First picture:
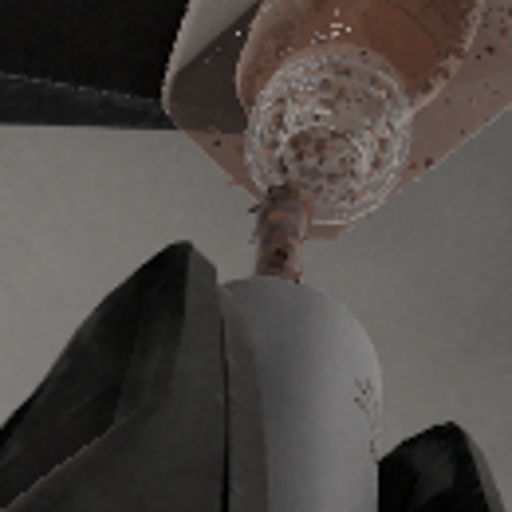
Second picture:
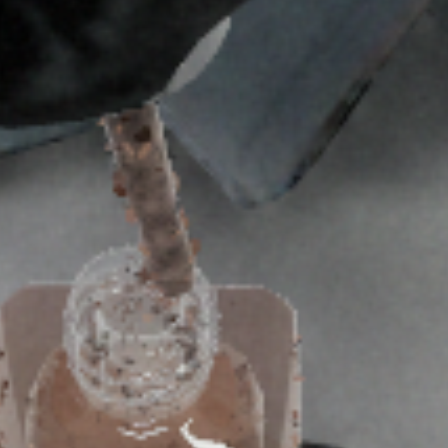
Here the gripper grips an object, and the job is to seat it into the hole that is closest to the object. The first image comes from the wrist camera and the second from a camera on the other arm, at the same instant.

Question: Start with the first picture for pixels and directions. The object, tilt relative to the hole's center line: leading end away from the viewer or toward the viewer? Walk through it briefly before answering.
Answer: Leading end at [287, 199]
20 mm back along its center line: [273, 335]
If it were straight, that would be at [238, 365]
The difference has a component of 35.6 px toward the viewer
At about 11.92 px/mm, that's 35.6 / 11.92 = 3.0 mm
Its rear end leans asin(3.0 / 20) = 9° that way, so its leading end points away from the viewer
Answer: away
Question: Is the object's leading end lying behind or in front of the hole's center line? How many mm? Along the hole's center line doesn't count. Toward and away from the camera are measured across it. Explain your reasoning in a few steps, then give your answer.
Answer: The first picture: leading end at [287, 199], hole at [320, 166]
The second picture: leading end at [171, 282], hole at [139, 298]
Let g be the gap along the axis, d the offset away from the first picture's camera, and s the offset to the right in the first picture
s ≈ -1.7 mm
In the first picture it looks 3.0 mm out along the axis: 0.56 g + 0.83 d + 0.01 s = 3.0
In the second picture it looks 2.3 mm across the axis (right is positive): 0.88 d - 0.47 s = 2.3
Solving: g = 2.9 mm, d = 1.7 mm
Answer: behind, 1.7 mm
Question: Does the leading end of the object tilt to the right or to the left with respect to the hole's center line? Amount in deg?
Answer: left, 5°
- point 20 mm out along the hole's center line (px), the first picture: [275, 327]
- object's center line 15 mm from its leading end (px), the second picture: [132, 141]
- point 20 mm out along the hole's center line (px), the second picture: [135, 107]
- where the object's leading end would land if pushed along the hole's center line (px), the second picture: [171, 305]
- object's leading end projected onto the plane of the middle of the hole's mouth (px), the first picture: [293, 179]
